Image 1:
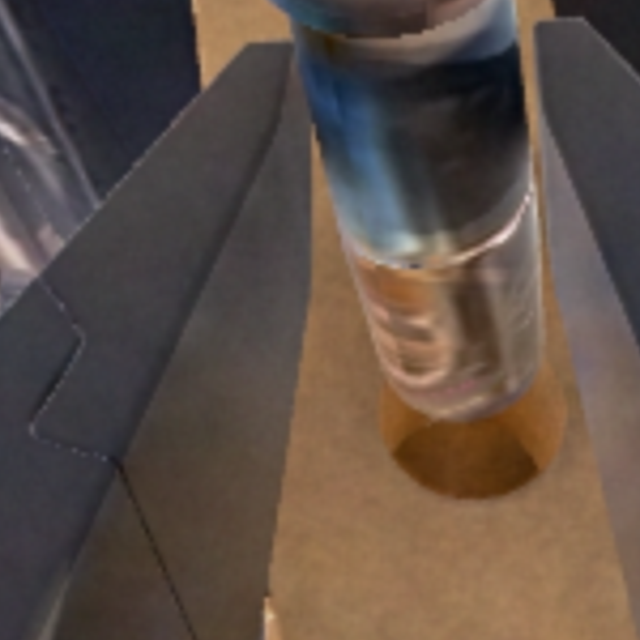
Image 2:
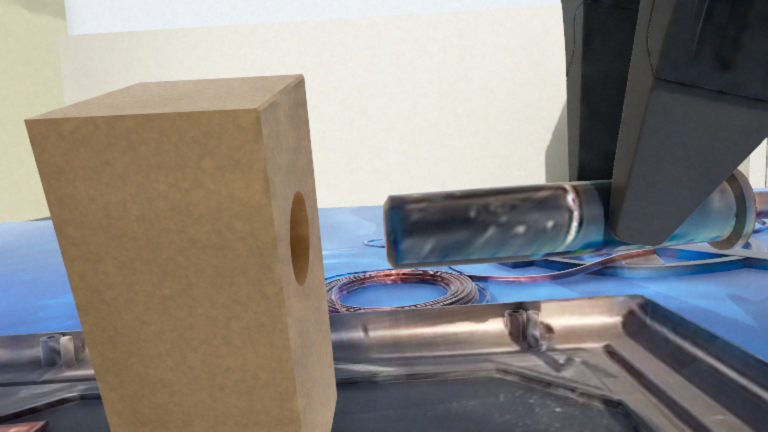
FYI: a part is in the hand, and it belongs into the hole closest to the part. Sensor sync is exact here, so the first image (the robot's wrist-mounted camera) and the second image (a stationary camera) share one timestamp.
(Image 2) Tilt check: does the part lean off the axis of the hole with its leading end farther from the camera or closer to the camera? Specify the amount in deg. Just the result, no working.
6 degrees closer
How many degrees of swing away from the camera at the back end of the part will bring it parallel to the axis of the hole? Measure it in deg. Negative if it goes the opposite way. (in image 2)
-6
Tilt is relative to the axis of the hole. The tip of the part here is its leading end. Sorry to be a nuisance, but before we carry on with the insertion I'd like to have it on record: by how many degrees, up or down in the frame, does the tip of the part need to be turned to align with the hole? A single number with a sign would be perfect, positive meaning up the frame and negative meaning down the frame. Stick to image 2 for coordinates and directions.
+2°
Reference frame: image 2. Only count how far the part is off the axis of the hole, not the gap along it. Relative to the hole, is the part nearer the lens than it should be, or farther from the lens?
Farther
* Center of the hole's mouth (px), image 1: [472, 410]
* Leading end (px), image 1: [462, 349]
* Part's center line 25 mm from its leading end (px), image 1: [444, 250]
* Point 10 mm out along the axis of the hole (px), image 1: [476, 379]
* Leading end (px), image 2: [385, 232]
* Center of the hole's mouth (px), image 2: [300, 238]
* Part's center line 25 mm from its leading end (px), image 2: [493, 224]
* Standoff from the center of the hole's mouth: 19.1 mm
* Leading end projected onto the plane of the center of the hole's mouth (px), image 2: [302, 235]
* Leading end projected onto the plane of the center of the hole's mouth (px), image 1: [455, 412]
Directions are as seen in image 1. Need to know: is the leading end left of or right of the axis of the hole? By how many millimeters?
1.9 mm left
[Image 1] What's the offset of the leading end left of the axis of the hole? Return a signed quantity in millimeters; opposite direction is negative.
+1.9
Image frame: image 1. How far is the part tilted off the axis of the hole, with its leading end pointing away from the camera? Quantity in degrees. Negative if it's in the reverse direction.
+2
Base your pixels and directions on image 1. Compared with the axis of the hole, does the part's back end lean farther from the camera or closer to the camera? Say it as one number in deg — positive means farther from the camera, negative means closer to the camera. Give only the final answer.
-2
